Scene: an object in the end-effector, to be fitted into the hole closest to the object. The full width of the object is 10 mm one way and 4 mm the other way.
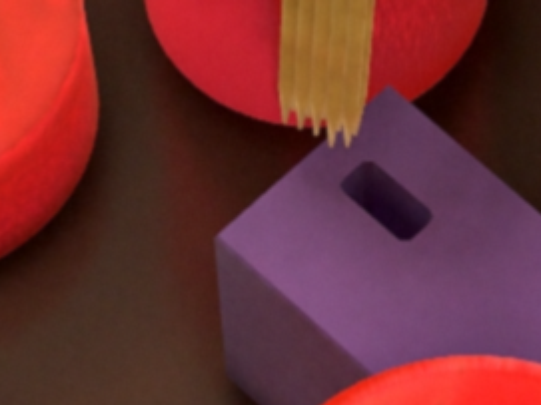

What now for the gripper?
Swing the object's tail end 2.9 deg left and 2.7 deg toward the camera, pivoting on its leading end. Twist it 17.5 deg clockwise, as seen from its tail end. Shift the object 7.7 mm right and 4.0 mm toward the camera. Then guide it straight in.

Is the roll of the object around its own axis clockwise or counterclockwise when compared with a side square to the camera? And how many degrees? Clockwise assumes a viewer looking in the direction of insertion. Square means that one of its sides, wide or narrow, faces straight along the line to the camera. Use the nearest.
Clockwise, 24.8 deg

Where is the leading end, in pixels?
[319, 131]

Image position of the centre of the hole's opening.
[386, 200]

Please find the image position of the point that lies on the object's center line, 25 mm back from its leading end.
[327, 9]

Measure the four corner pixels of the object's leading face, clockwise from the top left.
[292, 107], [358, 138], [347, 155], [281, 125]

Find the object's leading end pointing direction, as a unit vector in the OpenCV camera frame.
[0.01, 0.46, 0.89]

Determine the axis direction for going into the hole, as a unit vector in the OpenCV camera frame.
[0.06, 0.41, 0.91]

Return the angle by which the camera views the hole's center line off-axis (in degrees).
28.6 deg

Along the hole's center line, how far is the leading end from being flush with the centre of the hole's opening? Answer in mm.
9.7 mm

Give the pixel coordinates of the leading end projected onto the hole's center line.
[386, 160]

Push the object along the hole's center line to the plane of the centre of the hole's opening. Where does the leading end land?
[320, 172]
